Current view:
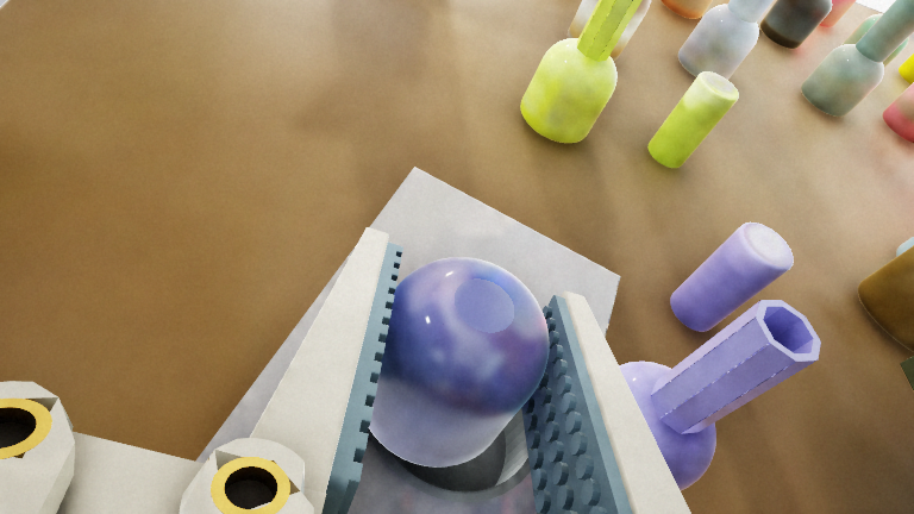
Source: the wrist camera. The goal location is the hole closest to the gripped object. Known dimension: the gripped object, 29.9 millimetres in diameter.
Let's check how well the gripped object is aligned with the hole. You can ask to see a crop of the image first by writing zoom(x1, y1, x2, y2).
zoom(220, 94, 640, 514)
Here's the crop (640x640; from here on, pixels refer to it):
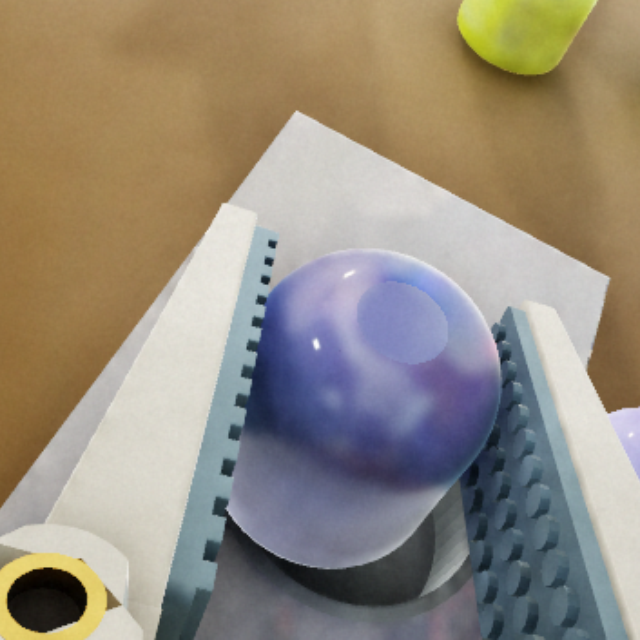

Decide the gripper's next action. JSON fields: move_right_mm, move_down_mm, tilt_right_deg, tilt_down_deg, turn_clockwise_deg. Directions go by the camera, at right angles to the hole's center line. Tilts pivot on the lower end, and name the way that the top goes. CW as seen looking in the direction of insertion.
{"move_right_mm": 6.3, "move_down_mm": -0.3, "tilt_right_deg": 1, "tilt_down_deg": 1, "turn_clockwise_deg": 0}
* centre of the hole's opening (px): (361, 468)
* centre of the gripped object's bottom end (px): (320, 458)
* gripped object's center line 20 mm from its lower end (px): (366, 381)
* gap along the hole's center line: 2.1 mm
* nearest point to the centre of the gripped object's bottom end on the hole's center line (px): (366, 462)
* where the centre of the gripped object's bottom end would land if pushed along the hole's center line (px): (315, 464)
